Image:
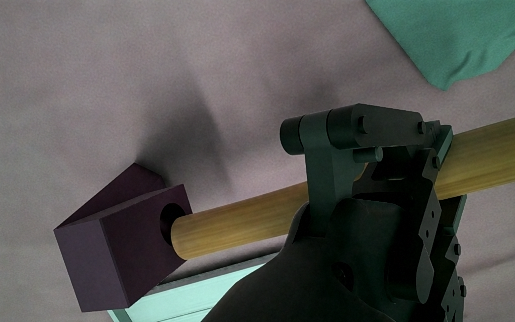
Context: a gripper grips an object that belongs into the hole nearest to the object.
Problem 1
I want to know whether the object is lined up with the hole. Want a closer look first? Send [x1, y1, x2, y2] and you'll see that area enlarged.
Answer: [130, 142, 310, 322]
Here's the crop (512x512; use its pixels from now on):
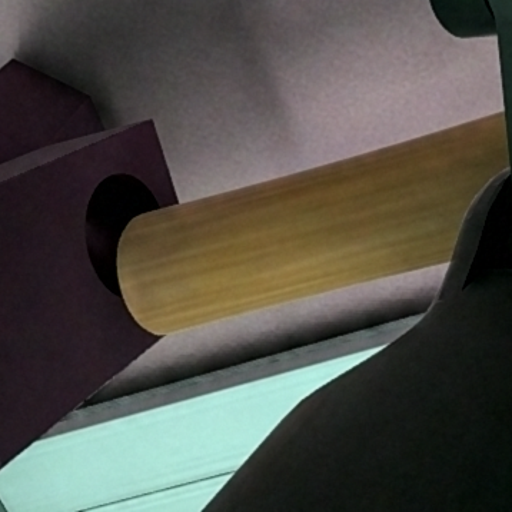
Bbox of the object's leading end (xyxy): [113, 216, 181, 336]
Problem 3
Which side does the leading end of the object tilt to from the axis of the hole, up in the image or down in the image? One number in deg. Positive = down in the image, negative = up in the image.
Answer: 4
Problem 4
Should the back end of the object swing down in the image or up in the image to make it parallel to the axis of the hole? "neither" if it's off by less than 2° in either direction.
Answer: Down
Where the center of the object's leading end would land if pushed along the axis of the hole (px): (133,278)
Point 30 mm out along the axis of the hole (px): (239,212)
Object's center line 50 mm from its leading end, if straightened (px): (347,238)
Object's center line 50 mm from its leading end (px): (353,220)
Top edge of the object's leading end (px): (136,216)
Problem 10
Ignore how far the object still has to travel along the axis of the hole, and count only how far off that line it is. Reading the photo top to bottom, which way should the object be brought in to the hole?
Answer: Toward the top
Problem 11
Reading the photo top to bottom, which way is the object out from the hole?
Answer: Toward the bottom
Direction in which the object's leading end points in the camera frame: [-0.91, 0.29, 0.28]
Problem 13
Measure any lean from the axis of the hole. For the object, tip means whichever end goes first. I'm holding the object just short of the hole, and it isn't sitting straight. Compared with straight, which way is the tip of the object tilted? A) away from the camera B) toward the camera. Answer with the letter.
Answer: B
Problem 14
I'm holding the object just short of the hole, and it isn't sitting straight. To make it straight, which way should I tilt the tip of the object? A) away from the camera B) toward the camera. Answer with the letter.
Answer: A
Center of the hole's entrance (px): (128,235)
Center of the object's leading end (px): (149,275)
